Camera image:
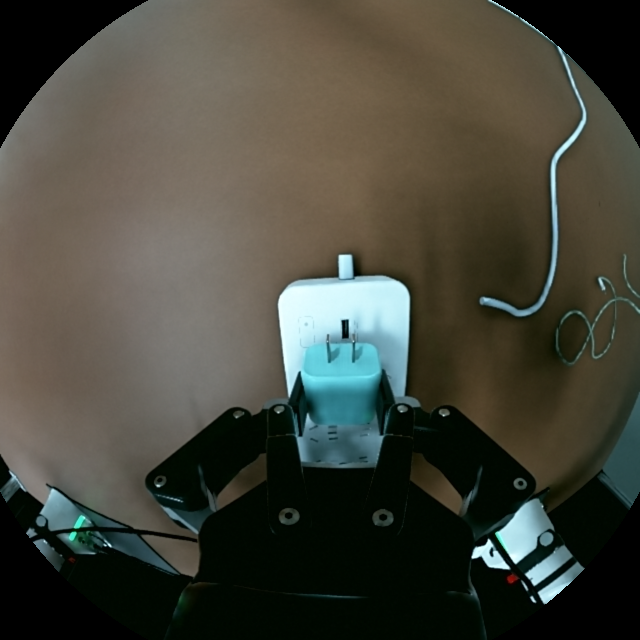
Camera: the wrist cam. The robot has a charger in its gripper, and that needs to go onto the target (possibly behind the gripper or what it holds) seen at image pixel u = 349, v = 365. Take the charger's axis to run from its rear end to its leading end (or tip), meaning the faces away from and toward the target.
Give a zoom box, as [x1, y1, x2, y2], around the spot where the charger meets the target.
[210, 190, 490, 470]
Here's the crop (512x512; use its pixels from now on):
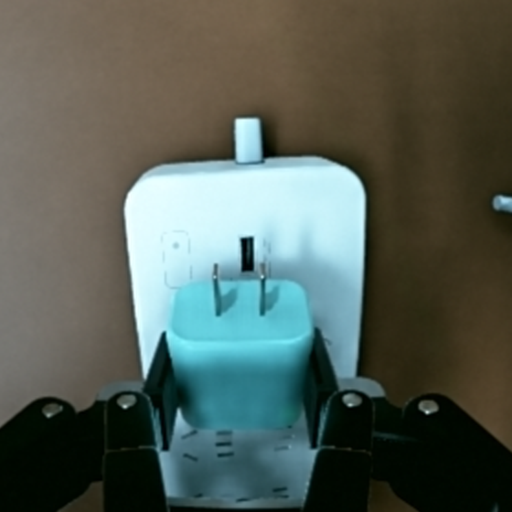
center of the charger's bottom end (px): (241, 326)
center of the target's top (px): (254, 320)
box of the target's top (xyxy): [121, 166, 366, 444]
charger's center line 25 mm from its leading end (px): (240, 382)
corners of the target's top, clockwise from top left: (121, 180), (366, 166), (352, 422), (153, 444)
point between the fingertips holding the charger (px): (241, 352)
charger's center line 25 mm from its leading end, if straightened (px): (251, 361)
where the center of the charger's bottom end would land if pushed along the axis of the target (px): (236, 313)

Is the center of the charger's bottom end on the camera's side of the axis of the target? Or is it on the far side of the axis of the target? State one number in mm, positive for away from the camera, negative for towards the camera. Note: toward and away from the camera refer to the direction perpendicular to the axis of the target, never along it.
-5

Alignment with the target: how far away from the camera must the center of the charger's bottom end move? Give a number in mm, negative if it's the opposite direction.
5

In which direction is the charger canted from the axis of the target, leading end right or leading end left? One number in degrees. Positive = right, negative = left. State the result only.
12

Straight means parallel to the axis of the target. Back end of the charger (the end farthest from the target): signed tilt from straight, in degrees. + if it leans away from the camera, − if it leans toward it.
17°

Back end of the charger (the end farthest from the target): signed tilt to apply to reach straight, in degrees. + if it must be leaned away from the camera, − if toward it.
-17°

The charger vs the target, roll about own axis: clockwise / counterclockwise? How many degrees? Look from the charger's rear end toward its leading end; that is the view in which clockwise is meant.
0 degrees
